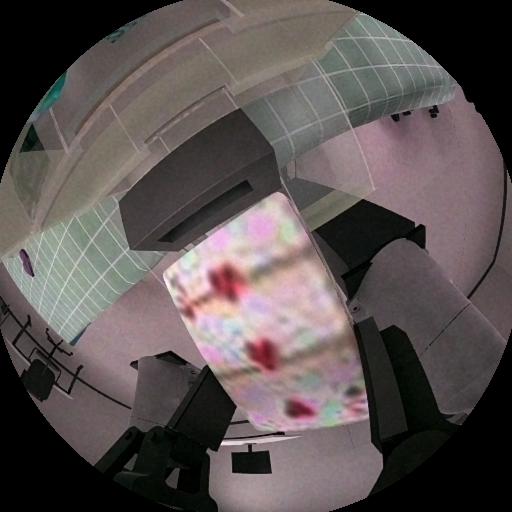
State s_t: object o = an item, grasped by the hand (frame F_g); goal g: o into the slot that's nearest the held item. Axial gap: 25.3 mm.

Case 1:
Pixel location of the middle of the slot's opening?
(203, 214)
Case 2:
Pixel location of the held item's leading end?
(215, 238)
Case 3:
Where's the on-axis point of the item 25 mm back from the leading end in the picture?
(246, 302)
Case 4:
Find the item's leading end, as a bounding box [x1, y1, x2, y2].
[161, 187, 287, 272]
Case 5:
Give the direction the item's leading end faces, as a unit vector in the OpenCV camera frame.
[-0.45, -0.89, 0.10]
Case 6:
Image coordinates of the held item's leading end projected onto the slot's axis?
(222, 253)
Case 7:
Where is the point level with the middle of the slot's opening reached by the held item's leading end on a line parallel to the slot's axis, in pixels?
(190, 184)
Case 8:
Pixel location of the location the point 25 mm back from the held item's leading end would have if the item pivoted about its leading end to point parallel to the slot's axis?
(247, 301)
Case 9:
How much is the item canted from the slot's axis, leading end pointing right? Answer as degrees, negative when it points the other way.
1
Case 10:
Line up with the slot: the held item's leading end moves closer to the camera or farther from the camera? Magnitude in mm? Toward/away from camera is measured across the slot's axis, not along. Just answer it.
33.3 mm farther
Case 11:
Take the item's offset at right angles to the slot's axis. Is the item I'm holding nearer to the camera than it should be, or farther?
It's nearer than it should be.
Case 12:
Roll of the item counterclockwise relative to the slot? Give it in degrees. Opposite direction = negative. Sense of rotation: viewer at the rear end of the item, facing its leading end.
13
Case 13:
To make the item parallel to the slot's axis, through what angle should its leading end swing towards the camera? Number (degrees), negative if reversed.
0
